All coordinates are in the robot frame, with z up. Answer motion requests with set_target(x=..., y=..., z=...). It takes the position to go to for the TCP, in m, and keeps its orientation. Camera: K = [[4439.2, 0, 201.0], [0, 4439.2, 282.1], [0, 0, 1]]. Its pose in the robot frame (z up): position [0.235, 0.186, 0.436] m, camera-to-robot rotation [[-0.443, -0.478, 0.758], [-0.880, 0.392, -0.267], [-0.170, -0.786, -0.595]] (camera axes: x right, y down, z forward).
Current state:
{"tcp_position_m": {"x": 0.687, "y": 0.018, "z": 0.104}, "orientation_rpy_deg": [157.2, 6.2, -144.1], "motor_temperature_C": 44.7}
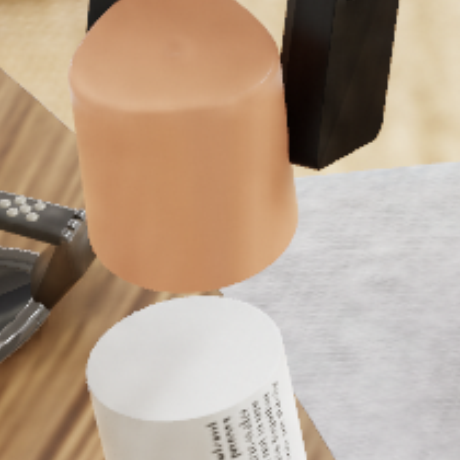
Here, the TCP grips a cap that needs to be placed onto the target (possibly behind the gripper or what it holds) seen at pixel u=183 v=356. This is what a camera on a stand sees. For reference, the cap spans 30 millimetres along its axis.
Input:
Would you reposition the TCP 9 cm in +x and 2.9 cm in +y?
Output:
set_target(x=0.777, y=0.047, z=0.104)
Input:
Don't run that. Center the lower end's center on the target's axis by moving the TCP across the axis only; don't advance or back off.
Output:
set_target(x=0.690, y=0.022, z=0.104)
